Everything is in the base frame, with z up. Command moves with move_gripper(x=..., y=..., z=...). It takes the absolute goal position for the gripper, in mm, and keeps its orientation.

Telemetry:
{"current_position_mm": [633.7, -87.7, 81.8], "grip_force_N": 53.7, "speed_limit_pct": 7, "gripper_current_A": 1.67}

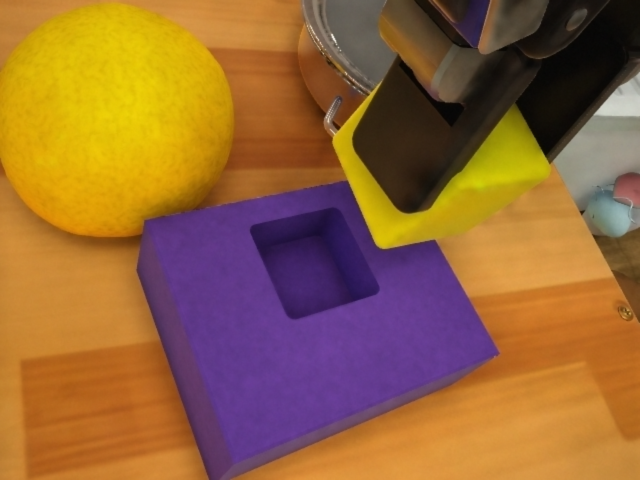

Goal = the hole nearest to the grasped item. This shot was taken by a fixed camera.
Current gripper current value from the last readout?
1.67 A
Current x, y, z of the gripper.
[633.7, -87.7, 81.8]
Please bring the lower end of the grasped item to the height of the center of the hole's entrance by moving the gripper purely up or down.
move_gripper(x=633.7, y=-87.7, z=43.0)
